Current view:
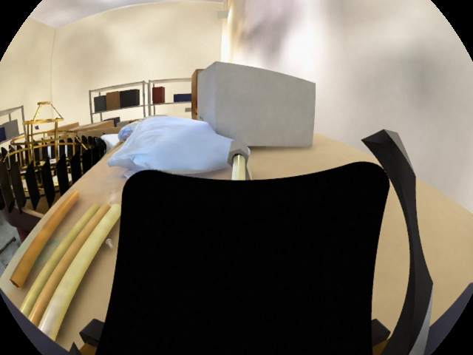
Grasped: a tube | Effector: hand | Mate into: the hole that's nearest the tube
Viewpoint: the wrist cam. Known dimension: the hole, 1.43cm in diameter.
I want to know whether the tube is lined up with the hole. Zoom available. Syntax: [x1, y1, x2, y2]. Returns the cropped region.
[180, 110, 280, 210]
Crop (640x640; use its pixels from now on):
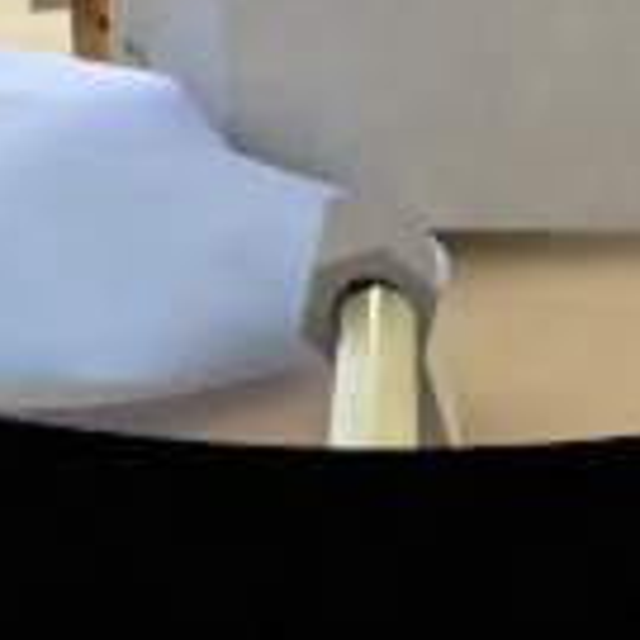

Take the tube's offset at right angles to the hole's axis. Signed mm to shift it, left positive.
2 mm

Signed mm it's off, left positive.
-2 mm

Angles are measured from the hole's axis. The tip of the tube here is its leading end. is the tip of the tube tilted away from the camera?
no

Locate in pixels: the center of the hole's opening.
(369, 315)

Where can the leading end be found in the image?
(378, 320)

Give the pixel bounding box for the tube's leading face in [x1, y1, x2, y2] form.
[341, 288, 414, 352]

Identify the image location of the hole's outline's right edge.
(409, 316)

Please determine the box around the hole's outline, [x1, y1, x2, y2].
[328, 277, 409, 353]

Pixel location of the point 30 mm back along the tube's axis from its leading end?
(374, 412)

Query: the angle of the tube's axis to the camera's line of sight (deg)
28.1 deg

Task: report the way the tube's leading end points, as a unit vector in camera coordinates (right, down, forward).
[0.03, -0.55, 0.83]

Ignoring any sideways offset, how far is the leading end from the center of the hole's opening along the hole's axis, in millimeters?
Unclear from this far: probably 0 to 18 mm. A closer look would settle it.

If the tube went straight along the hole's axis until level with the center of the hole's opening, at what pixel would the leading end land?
(378, 316)
